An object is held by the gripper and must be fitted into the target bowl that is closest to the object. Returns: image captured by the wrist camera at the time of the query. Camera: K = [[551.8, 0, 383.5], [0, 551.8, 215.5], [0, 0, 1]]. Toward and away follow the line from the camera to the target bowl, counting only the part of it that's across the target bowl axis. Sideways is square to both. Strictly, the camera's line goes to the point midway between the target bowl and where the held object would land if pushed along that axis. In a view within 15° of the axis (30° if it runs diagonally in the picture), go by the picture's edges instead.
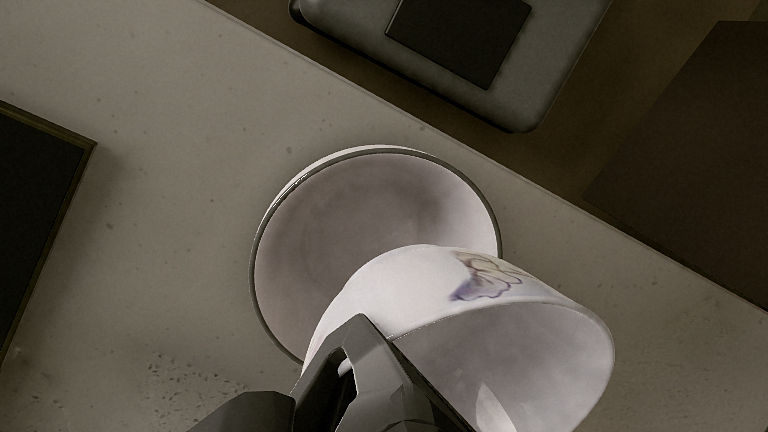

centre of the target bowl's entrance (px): [381, 275]
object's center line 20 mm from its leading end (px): [420, 334]
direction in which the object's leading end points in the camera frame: [-0.28, -0.60, 0.75]
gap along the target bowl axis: 12.5 mm
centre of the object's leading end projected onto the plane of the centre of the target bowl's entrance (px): [398, 283]
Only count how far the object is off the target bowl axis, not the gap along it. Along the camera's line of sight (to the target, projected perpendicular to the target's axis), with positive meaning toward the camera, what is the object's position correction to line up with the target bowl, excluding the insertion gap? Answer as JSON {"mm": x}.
{"mm": 7.2}
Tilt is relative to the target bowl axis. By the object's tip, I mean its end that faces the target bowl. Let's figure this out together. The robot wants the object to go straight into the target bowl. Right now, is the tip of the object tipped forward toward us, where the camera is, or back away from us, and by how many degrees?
Forward toward us, 18 degrees.
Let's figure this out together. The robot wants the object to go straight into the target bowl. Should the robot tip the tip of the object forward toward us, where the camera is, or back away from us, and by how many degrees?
Back away from us, 18 degrees.
